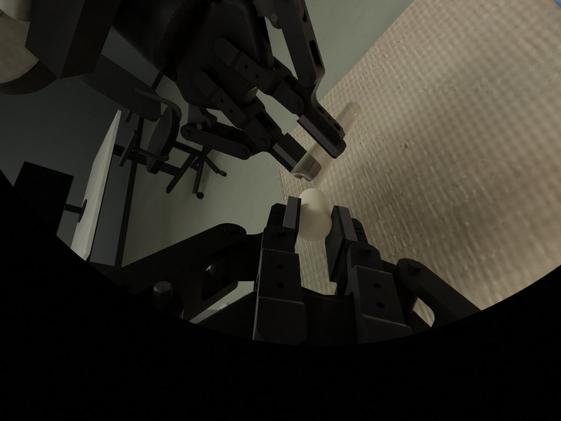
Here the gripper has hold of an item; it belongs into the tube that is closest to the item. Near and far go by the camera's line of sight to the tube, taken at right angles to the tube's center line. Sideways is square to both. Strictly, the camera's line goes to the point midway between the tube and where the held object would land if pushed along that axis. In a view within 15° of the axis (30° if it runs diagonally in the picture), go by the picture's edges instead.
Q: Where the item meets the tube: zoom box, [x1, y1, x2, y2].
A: [260, 150, 380, 270]
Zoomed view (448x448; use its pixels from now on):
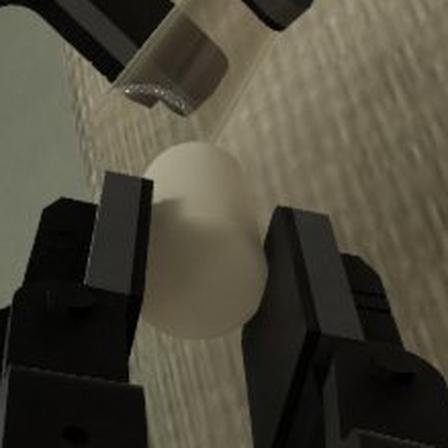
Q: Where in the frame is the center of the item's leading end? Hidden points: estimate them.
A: x=195, y=188
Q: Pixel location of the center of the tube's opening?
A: x=144, y=145
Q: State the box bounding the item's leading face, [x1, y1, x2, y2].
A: [142, 139, 248, 235]
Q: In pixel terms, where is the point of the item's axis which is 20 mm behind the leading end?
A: x=195, y=247
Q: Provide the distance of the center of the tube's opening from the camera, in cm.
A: 20.6 cm
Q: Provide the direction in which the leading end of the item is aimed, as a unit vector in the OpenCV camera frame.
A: [0.08, -0.44, 0.89]
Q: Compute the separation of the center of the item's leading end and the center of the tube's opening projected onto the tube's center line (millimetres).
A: 5.7
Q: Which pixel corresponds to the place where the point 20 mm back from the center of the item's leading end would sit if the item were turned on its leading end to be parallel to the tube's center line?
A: x=158, y=251
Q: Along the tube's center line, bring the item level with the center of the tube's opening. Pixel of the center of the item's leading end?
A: x=204, y=171
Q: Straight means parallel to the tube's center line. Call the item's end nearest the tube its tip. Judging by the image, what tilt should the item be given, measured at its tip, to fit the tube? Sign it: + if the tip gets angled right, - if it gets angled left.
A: 12°
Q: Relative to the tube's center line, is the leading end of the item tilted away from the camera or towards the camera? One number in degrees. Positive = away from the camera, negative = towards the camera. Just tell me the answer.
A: 10
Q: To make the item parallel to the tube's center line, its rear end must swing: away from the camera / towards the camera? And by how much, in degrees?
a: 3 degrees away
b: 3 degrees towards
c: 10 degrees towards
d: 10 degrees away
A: d
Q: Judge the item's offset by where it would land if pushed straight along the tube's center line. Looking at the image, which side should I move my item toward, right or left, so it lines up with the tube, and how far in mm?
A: Left, 10.4 mm
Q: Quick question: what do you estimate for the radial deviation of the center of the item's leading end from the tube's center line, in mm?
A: 10.5
